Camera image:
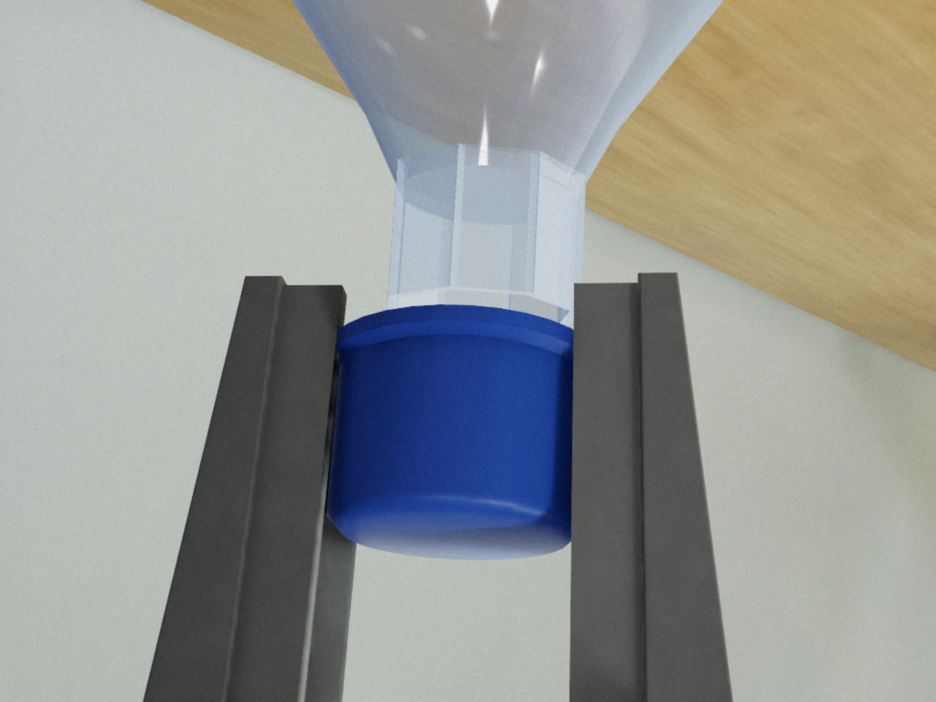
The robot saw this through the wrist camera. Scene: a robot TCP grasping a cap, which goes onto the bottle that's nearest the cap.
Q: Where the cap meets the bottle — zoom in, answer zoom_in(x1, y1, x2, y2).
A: zoom_in(210, 80, 750, 620)
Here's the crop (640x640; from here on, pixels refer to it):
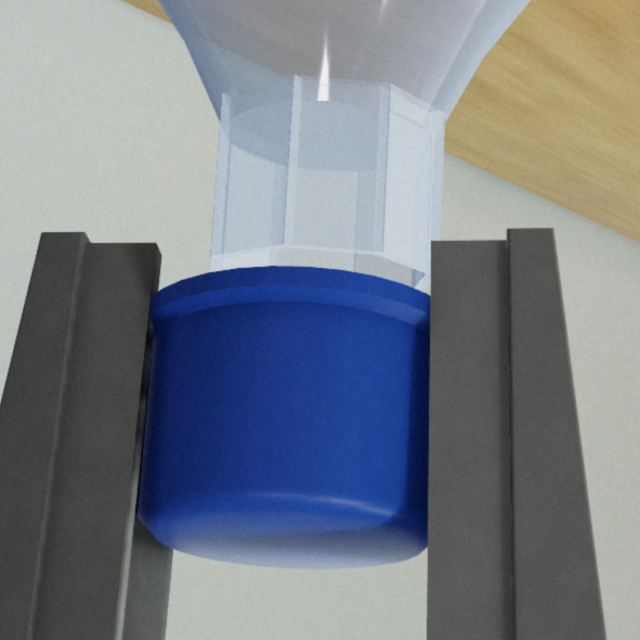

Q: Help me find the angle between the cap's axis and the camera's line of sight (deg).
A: 69°

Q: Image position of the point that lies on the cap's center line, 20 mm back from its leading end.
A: (291, 514)

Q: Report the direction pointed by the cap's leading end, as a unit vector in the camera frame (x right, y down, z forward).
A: [0.04, -0.93, 0.36]

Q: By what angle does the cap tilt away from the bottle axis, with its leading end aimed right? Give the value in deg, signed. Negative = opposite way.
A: -1

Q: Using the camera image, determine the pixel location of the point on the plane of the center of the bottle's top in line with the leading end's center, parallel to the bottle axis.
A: (305, 248)

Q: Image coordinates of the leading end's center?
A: (300, 329)

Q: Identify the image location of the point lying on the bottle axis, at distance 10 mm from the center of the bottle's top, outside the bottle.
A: (314, 359)

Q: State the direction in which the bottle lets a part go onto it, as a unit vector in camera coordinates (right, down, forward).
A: [0.06, -0.98, 0.20]

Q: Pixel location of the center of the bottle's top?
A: (319, 275)

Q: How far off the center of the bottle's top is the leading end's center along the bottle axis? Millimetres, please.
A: 8.9 mm

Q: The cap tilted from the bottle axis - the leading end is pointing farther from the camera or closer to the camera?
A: farther

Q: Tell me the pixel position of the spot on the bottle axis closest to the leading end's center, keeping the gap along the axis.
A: (315, 350)

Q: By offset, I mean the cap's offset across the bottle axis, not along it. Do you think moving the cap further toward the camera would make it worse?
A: Yes

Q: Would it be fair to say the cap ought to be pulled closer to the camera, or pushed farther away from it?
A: pushed
